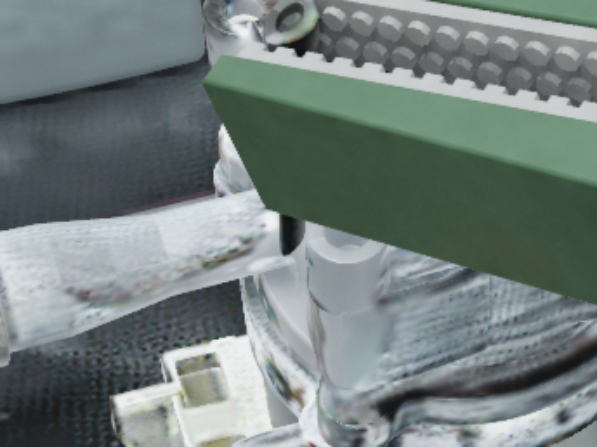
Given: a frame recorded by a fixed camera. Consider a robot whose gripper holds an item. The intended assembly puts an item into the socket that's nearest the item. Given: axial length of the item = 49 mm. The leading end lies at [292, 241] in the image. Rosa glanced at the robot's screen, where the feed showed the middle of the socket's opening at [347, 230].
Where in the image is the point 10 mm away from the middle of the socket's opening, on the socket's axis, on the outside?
[345, 182]

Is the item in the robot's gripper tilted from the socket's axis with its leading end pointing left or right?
left

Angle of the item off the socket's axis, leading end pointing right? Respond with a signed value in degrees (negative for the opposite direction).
-1.8

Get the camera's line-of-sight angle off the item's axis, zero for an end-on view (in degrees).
33.0

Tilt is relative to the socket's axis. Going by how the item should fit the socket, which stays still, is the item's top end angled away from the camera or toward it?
The top end is angled 7.1 degrees toward the camera.

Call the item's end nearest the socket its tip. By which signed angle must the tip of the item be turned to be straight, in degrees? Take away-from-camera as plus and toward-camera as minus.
-7.1°

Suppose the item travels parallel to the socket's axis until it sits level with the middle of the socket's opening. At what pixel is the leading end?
[295, 282]

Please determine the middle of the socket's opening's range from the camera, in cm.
41.8 cm

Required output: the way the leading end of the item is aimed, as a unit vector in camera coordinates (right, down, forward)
[-0.03, 0.56, 0.82]

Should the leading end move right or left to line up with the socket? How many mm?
7.4 mm right

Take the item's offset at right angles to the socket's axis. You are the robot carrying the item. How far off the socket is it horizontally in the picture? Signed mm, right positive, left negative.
-7.4 mm

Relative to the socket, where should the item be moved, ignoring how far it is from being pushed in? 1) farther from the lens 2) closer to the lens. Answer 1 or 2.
1

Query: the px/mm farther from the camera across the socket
5.6
